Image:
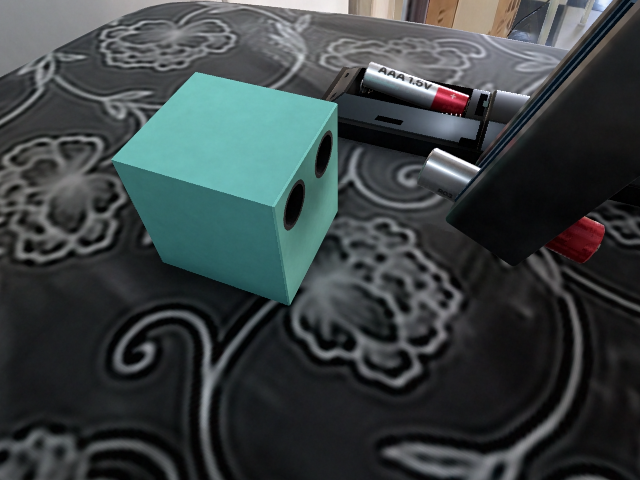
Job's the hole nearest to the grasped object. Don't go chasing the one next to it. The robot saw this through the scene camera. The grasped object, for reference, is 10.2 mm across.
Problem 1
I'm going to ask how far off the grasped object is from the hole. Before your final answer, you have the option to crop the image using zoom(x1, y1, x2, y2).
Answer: zoom(290, 10, 550, 270)
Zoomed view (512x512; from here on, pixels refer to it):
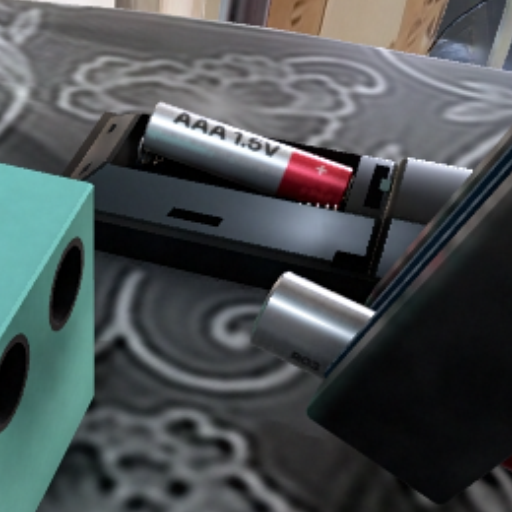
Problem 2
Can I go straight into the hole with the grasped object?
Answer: Not yet. Swing the grasped object's back end 11 degrees toward the top of the picture, pivoting on its leading end. Move the grasped object 4 mm toward the bottom of the picture and 5 mm to the far side. Then guide it straight in.
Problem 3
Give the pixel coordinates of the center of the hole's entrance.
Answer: (67, 284)
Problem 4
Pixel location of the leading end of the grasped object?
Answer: (265, 306)
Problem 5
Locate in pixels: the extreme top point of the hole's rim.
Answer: (76, 245)
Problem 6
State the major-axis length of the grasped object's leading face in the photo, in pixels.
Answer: 81
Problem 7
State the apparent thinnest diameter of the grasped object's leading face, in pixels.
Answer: 8
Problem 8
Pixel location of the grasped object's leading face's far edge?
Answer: (268, 307)
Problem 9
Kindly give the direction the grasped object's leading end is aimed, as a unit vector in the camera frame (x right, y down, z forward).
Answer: [-0.86, -0.47, 0.22]
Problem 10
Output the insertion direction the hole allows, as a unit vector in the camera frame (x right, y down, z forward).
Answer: [-0.93, -0.28, 0.25]
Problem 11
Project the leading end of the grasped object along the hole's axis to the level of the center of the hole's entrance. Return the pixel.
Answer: (63, 256)
